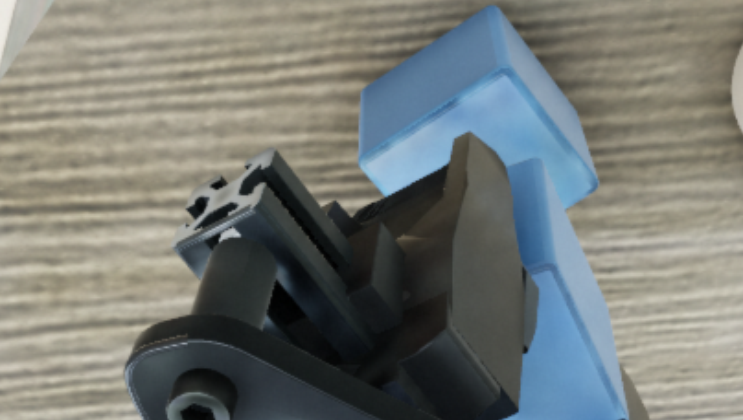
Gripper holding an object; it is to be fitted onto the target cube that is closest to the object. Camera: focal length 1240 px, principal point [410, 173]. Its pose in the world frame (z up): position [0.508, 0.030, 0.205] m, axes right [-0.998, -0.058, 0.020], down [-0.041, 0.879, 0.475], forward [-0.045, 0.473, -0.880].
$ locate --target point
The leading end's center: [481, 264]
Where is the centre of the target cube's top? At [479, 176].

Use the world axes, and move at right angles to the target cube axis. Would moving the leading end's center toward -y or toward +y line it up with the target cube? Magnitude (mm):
-y, 0.4 mm
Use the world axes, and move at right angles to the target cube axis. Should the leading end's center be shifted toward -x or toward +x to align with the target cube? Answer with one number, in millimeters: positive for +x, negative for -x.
-1.7
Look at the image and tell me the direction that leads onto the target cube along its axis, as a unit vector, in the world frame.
[0.00, 0.00, -1.00]
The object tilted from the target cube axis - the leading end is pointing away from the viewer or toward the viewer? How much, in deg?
toward, 2°
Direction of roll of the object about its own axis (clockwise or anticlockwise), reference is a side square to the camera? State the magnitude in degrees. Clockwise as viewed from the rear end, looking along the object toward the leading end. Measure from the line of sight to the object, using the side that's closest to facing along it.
anticlockwise, 19°
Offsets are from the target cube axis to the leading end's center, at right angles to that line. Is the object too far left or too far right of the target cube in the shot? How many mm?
Left, 1.7 mm
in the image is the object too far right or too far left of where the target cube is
too far left
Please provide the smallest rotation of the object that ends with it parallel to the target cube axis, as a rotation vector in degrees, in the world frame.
[2, -2, 0]
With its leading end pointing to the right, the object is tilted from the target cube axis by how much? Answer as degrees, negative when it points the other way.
3
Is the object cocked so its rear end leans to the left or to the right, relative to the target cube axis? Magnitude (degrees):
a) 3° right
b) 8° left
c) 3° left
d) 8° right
c
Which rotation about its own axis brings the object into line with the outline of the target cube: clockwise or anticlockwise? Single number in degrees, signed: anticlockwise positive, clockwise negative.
14
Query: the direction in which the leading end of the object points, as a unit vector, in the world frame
[-0.04, -0.04, -1.00]
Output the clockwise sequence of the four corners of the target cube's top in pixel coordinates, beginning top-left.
[353, 163], [507, 60], [604, 189], [454, 281]
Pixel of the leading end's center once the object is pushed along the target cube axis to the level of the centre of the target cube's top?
[469, 177]
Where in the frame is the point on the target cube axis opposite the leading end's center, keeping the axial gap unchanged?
[492, 263]
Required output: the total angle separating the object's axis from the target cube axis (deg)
3°
